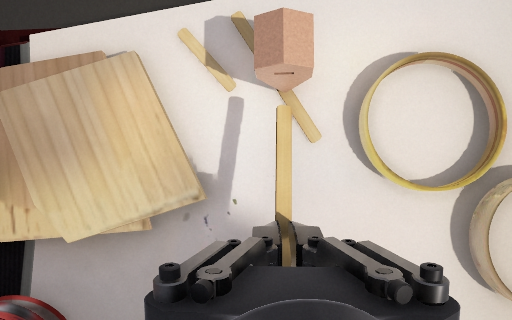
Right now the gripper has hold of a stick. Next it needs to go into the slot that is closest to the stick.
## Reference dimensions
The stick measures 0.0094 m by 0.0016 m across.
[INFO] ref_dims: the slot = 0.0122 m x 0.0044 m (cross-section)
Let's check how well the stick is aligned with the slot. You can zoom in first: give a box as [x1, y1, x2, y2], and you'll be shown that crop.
[210, 60, 310, 160]
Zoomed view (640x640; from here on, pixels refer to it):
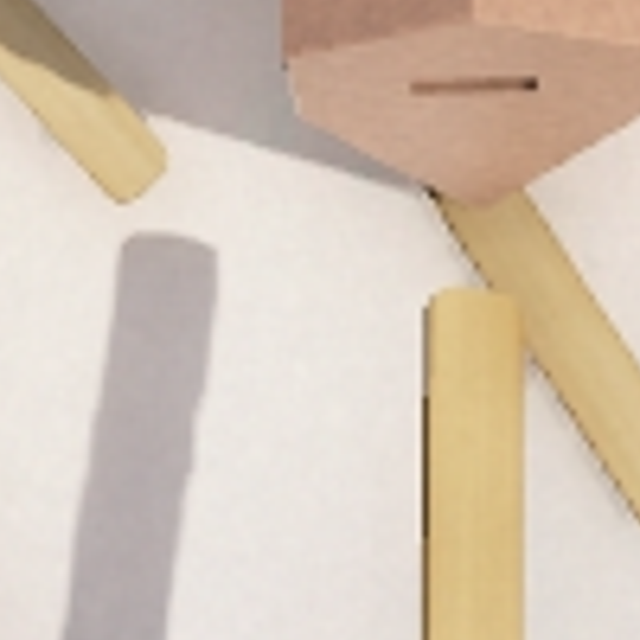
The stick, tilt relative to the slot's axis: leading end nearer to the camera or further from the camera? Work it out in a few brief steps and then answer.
If it were straight, the stick would be seen about 78° from end-on
It's seen about 68° from end-on
Its tail end leans 78 - 68 = 10° nearer to the camera, so its leading end points further from the camera
=> Further
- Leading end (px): [473, 292]
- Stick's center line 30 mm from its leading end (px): [472, 595]
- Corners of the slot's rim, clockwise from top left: [410, 81], [538, 77], [537, 91], [411, 94]
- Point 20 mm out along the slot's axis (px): [475, 292]
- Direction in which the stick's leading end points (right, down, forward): [0.02, -0.97, 0.26]
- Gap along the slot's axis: 20.0 mm
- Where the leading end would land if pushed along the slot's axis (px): [472, 86]
